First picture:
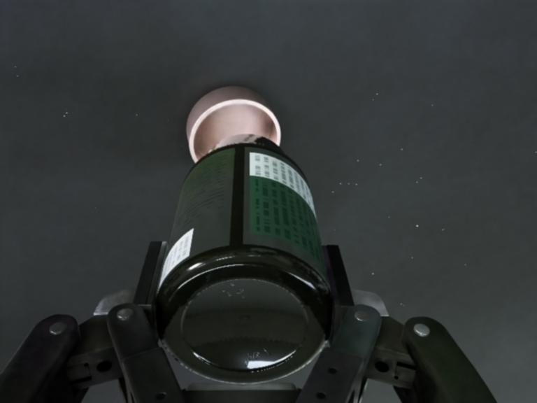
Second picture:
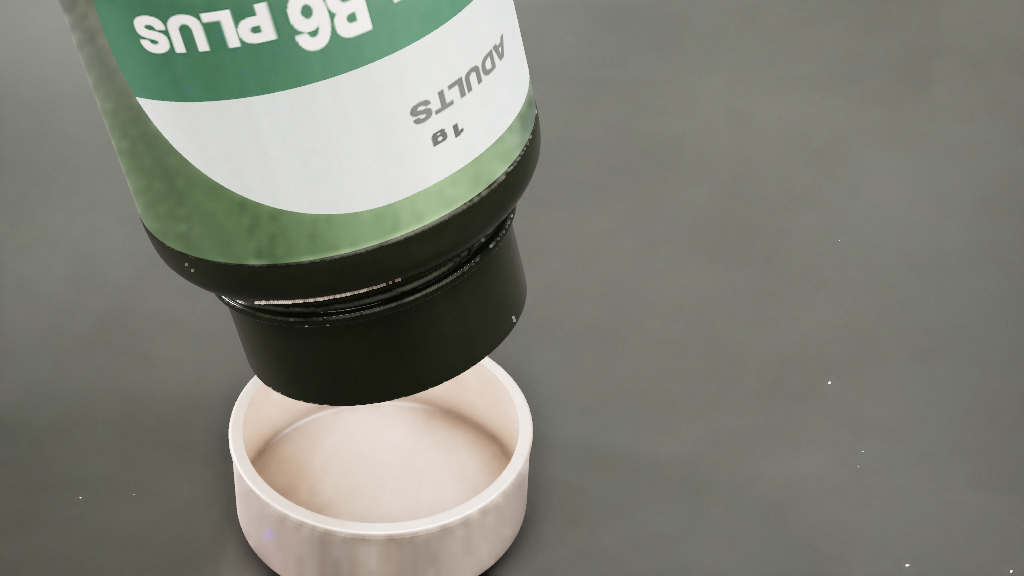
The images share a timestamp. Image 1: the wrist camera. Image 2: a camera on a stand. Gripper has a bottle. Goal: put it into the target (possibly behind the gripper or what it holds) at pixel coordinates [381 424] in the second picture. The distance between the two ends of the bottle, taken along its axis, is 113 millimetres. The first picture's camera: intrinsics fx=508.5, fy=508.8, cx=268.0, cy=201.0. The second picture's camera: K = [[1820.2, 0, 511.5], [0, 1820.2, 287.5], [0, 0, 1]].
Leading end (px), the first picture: (246, 174)
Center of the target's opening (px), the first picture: (236, 141)
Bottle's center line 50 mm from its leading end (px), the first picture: (246, 226)
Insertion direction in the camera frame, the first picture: [-0.24, -0.60, 0.76]
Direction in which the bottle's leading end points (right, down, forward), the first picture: [-0.03, -0.52, 0.85]
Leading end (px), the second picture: (386, 314)
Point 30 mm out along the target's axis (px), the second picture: (380, 291)
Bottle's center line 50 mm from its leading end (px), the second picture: (306, 50)
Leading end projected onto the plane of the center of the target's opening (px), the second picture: (387, 437)
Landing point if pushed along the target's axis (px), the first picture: (236, 147)

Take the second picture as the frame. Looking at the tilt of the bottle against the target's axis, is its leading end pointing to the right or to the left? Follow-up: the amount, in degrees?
Right, 13°

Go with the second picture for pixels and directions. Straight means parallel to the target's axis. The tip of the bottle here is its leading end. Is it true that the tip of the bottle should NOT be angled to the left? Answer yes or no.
no

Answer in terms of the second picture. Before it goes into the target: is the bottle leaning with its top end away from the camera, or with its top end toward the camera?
away

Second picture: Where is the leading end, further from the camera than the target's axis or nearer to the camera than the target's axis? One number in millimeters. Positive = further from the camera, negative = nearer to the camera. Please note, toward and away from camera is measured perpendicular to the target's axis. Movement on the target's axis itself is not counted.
-3.5

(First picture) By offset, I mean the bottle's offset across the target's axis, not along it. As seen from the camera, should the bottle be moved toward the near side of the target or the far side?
near

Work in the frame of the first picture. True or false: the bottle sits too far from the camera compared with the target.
True
